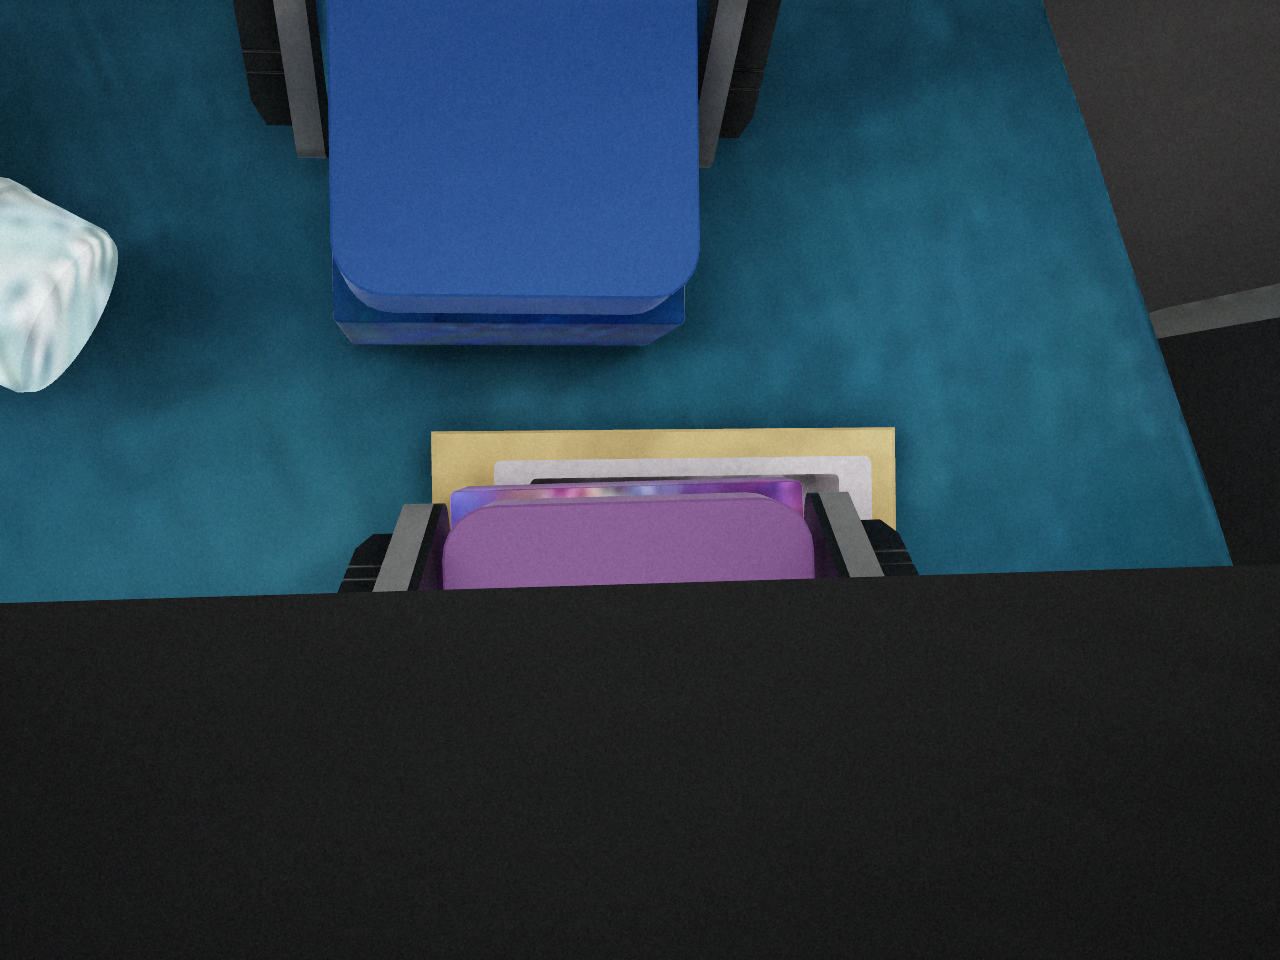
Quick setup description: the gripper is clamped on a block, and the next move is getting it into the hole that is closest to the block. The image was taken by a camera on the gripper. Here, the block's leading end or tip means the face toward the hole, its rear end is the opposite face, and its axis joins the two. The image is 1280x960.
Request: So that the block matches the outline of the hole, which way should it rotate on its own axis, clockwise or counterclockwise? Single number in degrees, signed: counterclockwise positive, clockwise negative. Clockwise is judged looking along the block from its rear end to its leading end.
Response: -0.9

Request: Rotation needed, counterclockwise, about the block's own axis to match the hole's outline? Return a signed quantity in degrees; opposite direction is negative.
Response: -0.9

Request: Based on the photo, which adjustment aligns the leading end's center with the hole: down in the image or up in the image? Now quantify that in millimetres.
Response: up, 0.4 mm

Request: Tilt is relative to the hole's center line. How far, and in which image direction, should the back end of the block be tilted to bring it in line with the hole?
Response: 9.0° to the right

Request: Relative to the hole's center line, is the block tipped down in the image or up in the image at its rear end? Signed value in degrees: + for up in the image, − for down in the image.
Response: -0.9

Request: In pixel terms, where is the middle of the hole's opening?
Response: (689, 557)

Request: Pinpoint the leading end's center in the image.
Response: (628, 563)

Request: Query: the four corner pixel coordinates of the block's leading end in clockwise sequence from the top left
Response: (462, 486), (788, 476), (792, 639), (468, 649)

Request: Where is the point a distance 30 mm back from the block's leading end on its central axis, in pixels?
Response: (628, 581)

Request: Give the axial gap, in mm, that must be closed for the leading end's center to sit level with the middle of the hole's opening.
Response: Can't tell exactly from nearly end-on: about 0 to 13 mm. A side view would help.

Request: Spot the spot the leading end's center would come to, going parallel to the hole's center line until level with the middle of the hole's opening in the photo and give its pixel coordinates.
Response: (622, 559)
